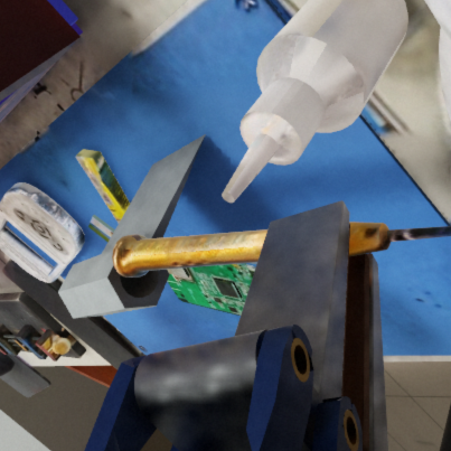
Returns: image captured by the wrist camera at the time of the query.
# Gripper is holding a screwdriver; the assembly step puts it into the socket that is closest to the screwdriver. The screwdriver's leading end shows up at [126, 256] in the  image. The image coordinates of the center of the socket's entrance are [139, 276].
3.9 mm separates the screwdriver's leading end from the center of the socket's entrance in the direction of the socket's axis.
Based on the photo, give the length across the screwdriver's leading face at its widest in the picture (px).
42
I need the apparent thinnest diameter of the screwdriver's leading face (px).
32
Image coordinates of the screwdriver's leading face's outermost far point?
[142, 251]
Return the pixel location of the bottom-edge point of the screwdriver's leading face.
[129, 277]
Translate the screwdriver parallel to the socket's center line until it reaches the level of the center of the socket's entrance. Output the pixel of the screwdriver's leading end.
[121, 257]
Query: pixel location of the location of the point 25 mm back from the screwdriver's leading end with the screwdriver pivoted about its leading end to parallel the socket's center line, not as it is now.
[159, 244]
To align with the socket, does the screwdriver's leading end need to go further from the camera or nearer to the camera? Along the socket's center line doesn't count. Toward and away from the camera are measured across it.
further
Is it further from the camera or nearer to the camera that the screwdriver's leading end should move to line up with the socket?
further
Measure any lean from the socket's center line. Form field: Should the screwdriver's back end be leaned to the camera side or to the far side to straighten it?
The back end should be leaned 12.8° to the camera side.
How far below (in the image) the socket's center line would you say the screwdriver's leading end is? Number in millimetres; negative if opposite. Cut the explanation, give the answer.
-8
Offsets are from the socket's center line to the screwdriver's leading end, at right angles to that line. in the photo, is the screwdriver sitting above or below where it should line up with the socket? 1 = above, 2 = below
1
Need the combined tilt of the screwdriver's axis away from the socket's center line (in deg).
15.5
